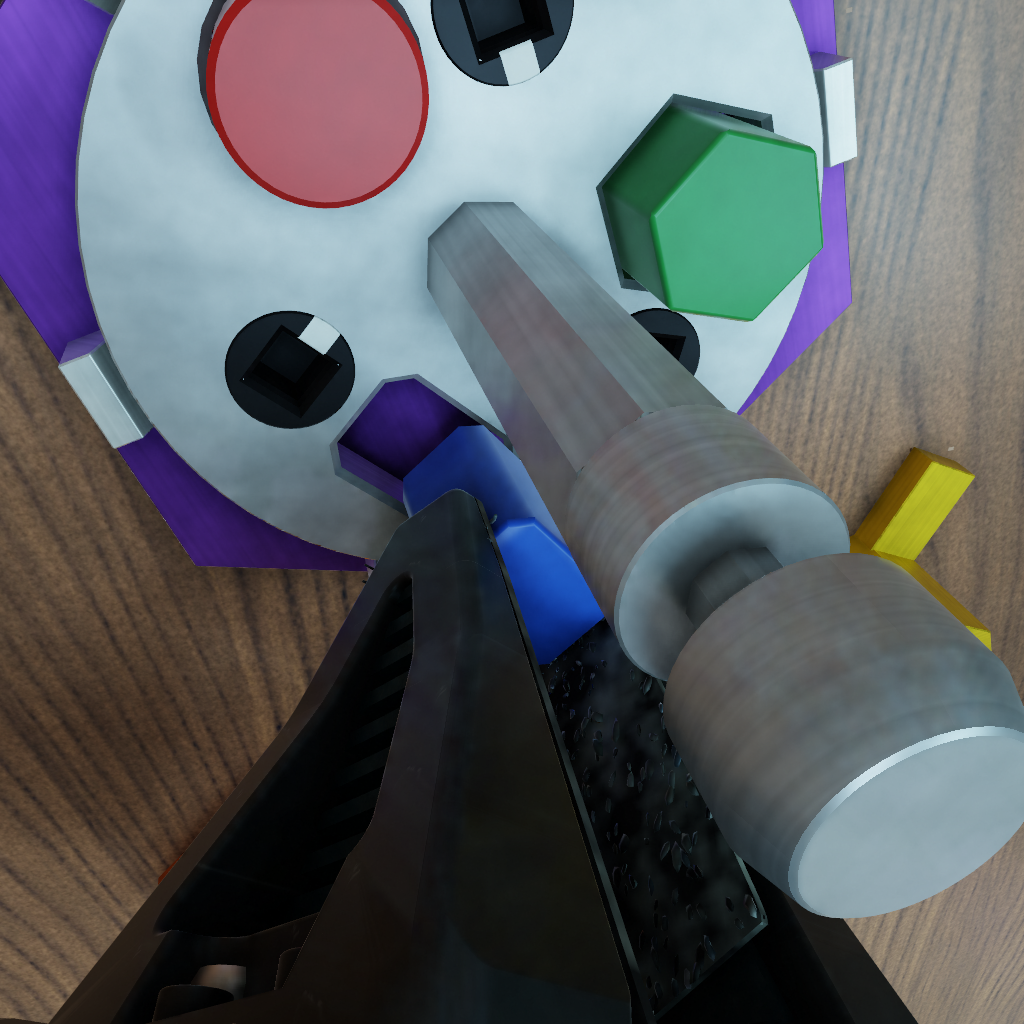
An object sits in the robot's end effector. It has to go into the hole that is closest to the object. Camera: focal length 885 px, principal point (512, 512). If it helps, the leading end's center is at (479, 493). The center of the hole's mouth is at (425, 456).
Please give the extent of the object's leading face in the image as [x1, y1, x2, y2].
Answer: [389, 411, 562, 566]
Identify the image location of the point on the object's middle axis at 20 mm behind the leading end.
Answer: (509, 555)
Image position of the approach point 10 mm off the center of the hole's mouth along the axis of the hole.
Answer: (435, 485)
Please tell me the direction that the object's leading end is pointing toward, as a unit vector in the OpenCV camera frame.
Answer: [-0.27, -0.51, 0.82]
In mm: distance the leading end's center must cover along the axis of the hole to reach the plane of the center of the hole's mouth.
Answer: 3.1 mm
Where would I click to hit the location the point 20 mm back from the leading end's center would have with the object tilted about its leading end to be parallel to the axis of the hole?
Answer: (507, 557)
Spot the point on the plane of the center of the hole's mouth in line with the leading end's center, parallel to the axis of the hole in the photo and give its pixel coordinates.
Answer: (475, 484)
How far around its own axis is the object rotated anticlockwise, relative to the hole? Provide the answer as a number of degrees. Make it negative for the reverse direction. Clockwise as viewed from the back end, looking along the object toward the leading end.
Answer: -8.1
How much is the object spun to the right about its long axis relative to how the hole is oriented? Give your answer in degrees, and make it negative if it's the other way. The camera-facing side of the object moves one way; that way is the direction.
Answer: 8.1
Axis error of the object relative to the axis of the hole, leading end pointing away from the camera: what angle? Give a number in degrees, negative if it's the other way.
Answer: 0.9
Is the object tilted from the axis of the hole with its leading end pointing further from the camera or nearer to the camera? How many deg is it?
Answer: 0.9° further
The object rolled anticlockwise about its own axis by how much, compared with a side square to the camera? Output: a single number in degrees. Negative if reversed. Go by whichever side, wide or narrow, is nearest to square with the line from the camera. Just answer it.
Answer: 19.4
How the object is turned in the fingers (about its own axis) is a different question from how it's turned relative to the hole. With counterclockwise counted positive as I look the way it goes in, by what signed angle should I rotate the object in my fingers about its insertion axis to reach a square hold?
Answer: 7.9°
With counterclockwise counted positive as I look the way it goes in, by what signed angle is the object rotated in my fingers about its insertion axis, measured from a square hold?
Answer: -7.9°
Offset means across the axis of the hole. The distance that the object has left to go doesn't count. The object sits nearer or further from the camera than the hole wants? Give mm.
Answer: Further, 9.2 mm.
